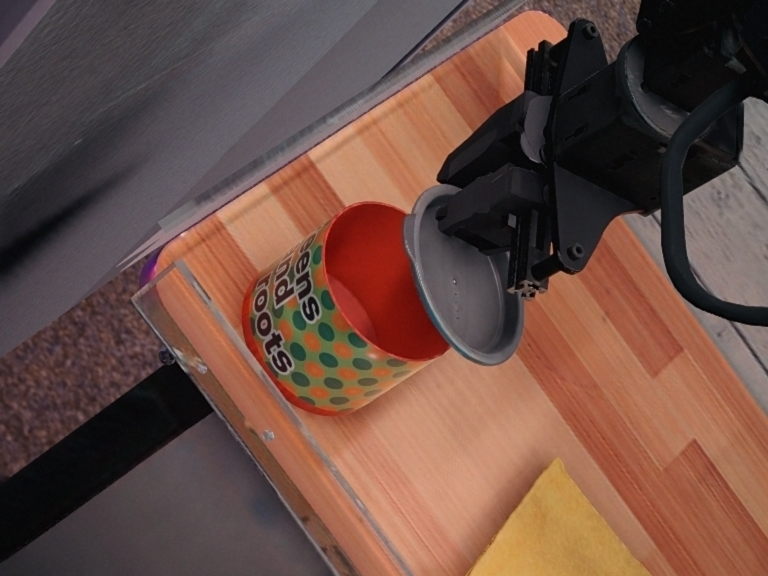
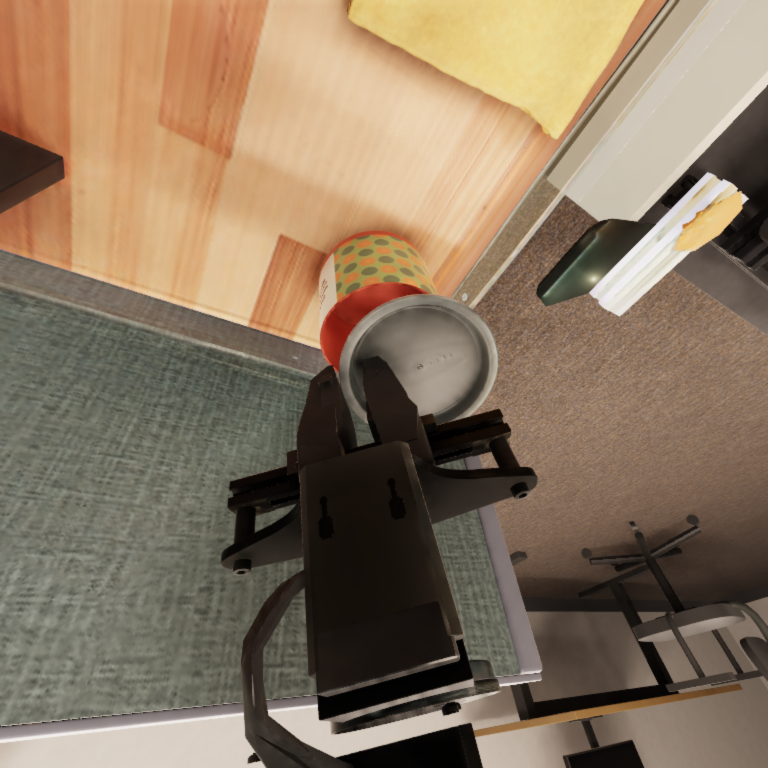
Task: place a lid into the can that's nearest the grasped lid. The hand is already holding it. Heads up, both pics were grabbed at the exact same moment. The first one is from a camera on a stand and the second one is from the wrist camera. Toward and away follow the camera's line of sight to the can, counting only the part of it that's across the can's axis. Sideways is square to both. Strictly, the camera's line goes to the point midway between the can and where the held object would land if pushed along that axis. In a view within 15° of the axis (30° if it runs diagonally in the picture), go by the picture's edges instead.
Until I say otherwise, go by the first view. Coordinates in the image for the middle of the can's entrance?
(394, 280)
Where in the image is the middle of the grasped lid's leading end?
(454, 279)
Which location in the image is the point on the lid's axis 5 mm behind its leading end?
(466, 275)
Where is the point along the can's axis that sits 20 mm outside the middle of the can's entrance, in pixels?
(428, 257)
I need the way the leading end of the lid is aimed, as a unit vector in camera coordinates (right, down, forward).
[-0.78, 0.30, 0.54]
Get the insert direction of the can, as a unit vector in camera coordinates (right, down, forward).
[-0.59, 0.41, 0.70]
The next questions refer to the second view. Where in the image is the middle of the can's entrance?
(385, 339)
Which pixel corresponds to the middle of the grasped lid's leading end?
(417, 366)
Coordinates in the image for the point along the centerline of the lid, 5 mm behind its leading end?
(418, 371)
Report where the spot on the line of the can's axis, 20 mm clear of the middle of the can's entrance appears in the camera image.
(390, 367)
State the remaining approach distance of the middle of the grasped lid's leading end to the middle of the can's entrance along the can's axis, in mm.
28.8 mm
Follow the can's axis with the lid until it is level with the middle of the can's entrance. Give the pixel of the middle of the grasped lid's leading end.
(405, 325)
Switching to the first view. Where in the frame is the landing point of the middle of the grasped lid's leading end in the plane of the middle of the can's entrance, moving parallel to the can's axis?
(405, 312)
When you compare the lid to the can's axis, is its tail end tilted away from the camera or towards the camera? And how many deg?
Away, 11°
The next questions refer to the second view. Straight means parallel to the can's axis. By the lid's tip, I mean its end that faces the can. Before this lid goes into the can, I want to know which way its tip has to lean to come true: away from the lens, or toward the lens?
Toward the lens
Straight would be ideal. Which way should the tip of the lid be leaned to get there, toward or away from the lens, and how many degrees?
Toward the lens, 16°
